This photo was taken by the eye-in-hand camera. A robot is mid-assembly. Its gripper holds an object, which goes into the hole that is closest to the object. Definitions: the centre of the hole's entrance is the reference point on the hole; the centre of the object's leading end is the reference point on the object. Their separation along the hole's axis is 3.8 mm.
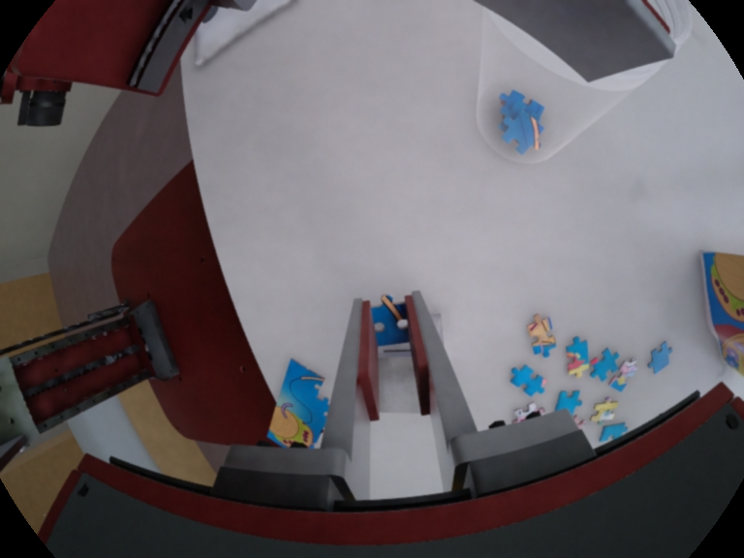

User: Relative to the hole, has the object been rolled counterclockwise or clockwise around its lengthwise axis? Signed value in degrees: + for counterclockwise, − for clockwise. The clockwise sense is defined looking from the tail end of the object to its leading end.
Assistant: 14.7
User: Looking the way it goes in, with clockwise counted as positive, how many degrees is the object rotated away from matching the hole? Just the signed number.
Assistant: -14.7
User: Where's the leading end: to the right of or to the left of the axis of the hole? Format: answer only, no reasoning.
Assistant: left
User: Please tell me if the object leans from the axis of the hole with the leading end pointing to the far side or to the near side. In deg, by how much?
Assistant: far side, 19.6°
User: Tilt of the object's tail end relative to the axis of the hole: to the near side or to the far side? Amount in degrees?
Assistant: near side, 19.6°
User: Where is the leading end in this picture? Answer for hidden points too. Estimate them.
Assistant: (393, 343)
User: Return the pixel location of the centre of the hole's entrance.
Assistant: (399, 350)
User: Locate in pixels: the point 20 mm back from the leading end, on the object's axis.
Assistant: (387, 305)
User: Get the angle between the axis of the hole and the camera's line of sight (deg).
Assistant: 67.4°
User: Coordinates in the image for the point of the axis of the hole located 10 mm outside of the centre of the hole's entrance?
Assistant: (397, 329)
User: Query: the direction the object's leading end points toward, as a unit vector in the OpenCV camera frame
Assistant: [0.15, 0.88, 0.46]
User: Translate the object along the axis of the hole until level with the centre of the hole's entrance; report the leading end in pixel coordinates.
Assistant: (394, 351)
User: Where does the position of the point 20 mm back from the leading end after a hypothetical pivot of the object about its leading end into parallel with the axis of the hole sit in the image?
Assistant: (387, 298)
